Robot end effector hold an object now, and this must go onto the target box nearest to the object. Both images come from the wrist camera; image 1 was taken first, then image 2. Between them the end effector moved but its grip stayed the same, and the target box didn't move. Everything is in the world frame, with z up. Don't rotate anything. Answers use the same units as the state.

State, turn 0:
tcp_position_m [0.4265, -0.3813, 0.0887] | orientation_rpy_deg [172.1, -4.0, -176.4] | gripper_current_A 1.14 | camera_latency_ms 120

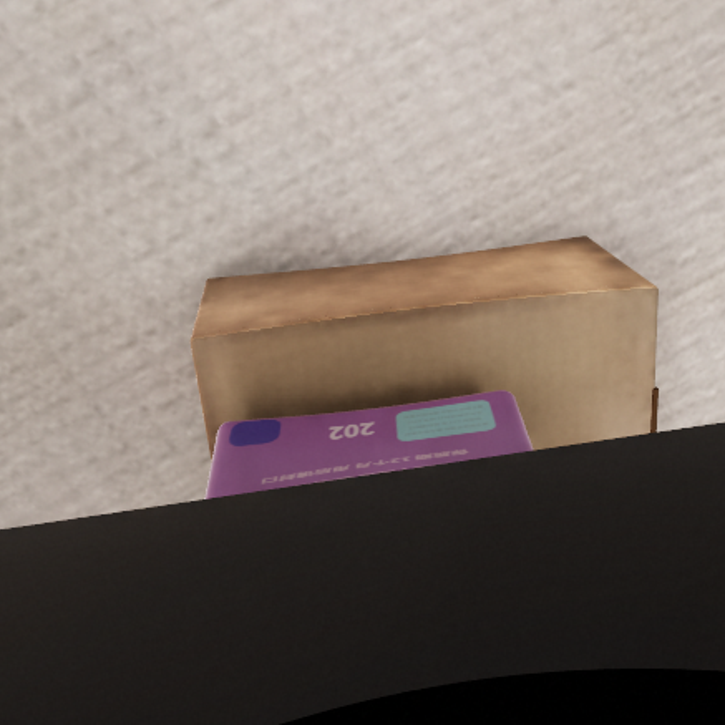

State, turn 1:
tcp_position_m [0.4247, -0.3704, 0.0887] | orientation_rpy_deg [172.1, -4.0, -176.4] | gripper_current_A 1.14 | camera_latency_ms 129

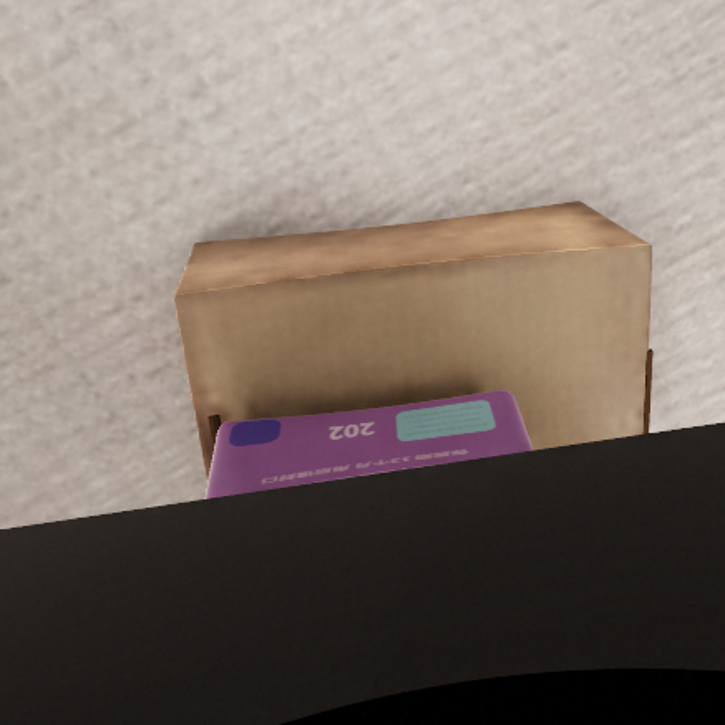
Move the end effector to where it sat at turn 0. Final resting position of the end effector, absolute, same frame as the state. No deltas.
[0.4265, -0.3813, 0.0887]
